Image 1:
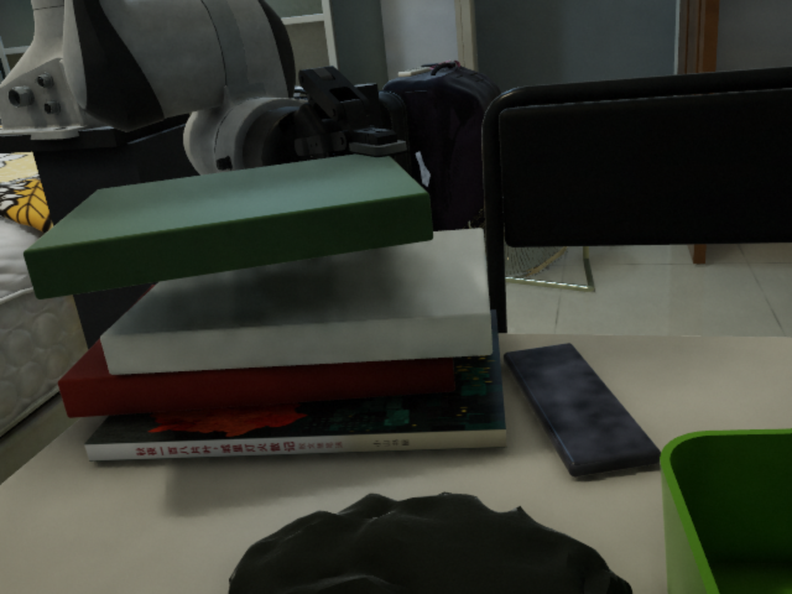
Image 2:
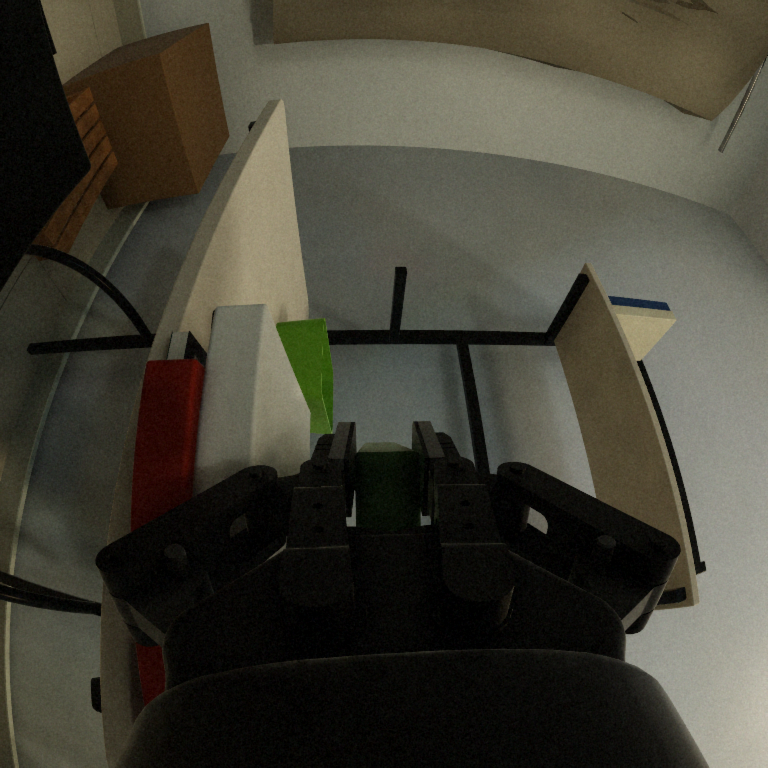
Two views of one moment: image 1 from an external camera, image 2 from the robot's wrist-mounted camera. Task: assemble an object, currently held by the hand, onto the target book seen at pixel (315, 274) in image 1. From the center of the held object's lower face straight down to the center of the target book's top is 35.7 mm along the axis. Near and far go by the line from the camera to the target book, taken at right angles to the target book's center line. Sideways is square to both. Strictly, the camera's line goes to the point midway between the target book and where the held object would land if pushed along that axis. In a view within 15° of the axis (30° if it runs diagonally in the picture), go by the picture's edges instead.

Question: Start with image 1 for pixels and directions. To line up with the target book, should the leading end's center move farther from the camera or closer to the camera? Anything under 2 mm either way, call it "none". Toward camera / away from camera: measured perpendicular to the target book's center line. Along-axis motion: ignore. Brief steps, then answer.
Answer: Image 1: leading end at (246, 232), target book at (315, 274)
Image 2: leading end at (364, 603), target book at (291, 557)
Let g be the gap along the axis, d the offset away from image 1's camera, and s the offset to the right in image 1
s ≈ -33.9 mm
In image 1 it looks 28.4 mm out along the axis: 0.95 g + 0.32 d + 0.01 s = 28.4
In image 2 it looks 39.7 mm out along the axis: 0.98 g - 0.17 d - 0.06 s = 39.7
Solving: g = 35.7 mm, d = -16.0 mm
Final answer: farther
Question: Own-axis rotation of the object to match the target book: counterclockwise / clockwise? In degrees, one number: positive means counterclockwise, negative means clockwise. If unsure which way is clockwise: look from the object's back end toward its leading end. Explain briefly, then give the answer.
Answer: Across its leading end, its midline runs from (76, 256) to (408, 208)
Matched to the target book, that would run from (91, 245) to (410, 217)
So it's rolled about 14° counterclockwise
Final answer: -14
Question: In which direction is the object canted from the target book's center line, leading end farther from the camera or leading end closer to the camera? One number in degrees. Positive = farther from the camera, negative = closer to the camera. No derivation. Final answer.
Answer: -2
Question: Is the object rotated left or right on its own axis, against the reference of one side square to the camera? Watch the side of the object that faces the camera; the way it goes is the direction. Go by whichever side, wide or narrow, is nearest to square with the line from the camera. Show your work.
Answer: Across its leading end, its midline runs from (76, 256) to (408, 208)
Square to the camera, that would run from (74, 260) to (405, 206)
So it's rolled about 4° left
Final answer: left
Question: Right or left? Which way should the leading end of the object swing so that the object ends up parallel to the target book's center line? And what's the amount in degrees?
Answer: 0°
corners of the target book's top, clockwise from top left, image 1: (97, 336), (193, 248), (483, 226), (490, 313)
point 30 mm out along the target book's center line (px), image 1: (307, 225)
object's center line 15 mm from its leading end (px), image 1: (241, 205)
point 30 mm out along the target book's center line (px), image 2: (351, 557)
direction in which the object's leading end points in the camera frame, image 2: [-1.00, 0.01, -0.03]
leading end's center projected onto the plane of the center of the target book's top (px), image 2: (300, 603)
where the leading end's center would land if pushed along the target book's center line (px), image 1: (257, 292)
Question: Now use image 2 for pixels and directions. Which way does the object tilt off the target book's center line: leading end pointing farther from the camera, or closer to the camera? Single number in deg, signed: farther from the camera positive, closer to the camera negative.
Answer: 1
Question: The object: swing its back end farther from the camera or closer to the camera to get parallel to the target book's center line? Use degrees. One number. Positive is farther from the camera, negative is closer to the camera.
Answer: 1
